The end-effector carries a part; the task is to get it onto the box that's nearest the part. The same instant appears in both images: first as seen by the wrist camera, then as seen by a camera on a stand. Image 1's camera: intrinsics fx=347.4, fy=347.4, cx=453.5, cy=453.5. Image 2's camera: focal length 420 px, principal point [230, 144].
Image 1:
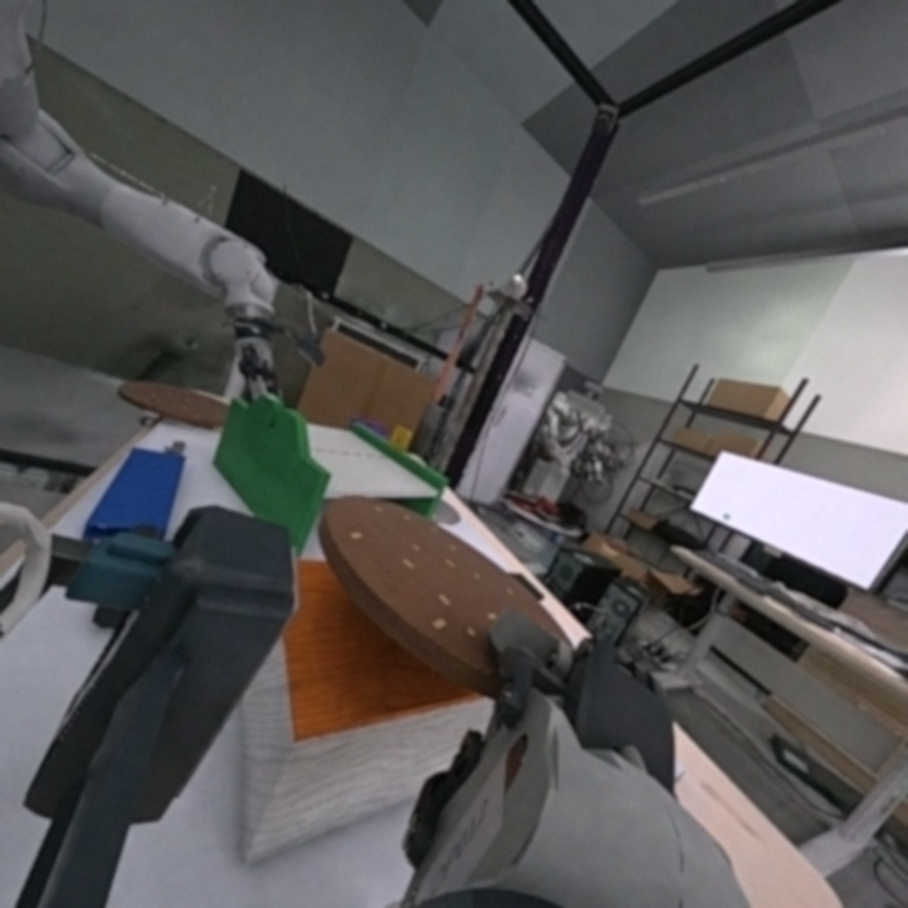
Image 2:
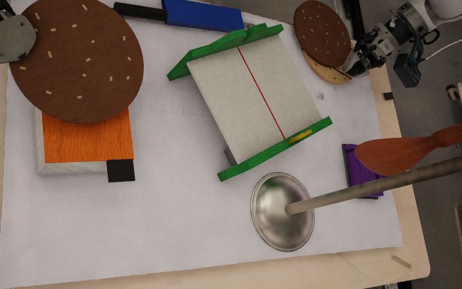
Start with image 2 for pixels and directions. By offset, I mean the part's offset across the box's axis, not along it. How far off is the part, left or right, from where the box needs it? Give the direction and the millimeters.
22.3 mm left

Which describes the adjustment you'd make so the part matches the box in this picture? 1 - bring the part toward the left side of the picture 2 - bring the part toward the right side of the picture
2

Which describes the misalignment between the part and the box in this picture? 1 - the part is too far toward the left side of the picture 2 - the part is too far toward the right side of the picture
1

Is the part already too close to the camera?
No

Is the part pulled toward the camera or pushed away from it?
pushed

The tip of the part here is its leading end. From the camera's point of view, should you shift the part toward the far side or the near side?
The near side

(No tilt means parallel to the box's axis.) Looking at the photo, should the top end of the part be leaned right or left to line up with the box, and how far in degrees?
Left, 7°

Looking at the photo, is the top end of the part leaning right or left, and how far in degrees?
Right, 7°

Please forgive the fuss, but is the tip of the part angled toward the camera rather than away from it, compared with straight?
No

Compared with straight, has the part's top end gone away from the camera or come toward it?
Toward

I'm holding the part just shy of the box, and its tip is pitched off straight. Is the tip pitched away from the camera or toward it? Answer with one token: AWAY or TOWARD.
AWAY
